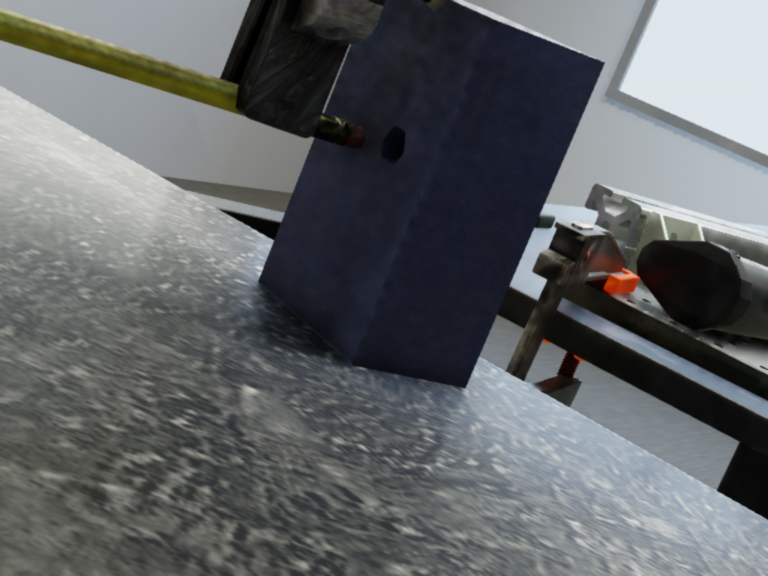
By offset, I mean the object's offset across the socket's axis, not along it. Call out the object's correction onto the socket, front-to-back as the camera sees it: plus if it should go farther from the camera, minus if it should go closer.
-11 mm
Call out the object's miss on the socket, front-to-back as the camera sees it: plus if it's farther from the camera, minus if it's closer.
+11 mm
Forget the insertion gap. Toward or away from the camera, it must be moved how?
Toward the camera
